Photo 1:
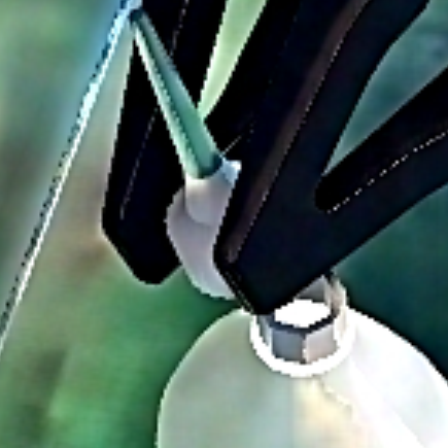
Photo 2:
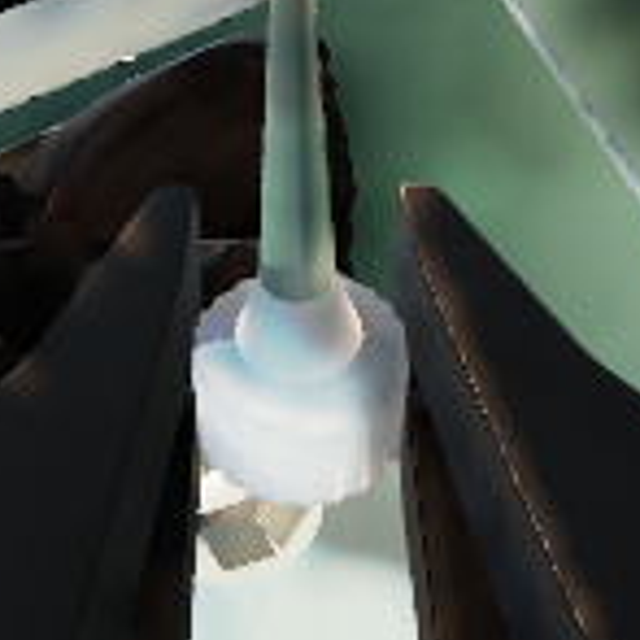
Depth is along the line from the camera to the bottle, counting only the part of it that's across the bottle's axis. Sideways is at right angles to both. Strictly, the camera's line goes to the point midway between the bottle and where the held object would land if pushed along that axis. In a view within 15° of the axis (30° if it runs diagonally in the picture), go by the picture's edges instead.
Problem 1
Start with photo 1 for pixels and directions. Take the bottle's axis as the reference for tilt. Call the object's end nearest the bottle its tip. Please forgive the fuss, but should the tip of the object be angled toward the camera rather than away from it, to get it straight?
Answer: No

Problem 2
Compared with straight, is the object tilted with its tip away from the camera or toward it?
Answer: It's tilted with its tip toward the camera.

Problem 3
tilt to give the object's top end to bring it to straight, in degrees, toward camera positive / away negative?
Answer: +7°

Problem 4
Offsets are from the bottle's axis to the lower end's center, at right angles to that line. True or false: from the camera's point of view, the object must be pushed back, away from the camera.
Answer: False

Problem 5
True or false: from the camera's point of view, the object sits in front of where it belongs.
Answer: False

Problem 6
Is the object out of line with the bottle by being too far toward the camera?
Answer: No

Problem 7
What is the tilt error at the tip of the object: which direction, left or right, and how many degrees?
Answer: Right, 12°

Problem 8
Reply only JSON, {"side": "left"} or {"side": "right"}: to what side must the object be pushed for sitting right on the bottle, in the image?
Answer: {"side": "right"}

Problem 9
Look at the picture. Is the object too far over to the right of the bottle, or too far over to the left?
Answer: left
